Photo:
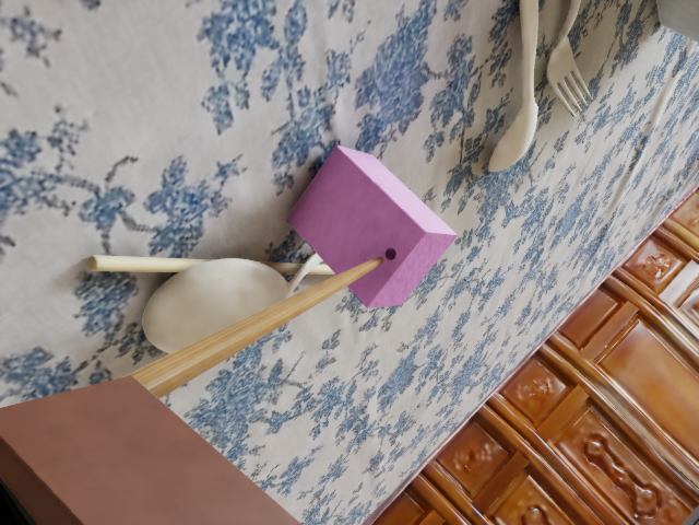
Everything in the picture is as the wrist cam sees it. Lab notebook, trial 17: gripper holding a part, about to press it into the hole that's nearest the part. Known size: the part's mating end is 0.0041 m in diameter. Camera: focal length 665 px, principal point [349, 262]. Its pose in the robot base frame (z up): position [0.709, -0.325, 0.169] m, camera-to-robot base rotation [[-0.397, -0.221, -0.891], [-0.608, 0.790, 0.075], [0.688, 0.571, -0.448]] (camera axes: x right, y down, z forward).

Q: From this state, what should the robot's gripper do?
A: Tilt the part's tail end 9 degrees up in the image and 14 degrees away from the camera, pivoting on its leading end. Shift the part 2 mm up in the image and 4 mm toward the camera. Then slide it straight in.

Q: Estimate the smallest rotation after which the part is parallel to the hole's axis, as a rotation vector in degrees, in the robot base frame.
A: [-4, 16, 0]

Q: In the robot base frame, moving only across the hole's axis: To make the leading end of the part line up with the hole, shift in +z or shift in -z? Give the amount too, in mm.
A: 2 mm +z

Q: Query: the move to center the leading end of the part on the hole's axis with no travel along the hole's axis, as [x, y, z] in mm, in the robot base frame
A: [1.0, -3.9, 1.8]
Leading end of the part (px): [381, 259]
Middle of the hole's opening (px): [390, 254]
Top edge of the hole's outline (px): [390, 248]
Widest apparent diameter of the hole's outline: 12 px
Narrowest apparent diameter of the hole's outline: 11 px
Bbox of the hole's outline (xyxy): [385, 248, 396, 260]
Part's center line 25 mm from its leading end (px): [363, 269]
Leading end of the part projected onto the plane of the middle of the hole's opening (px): [382, 259]
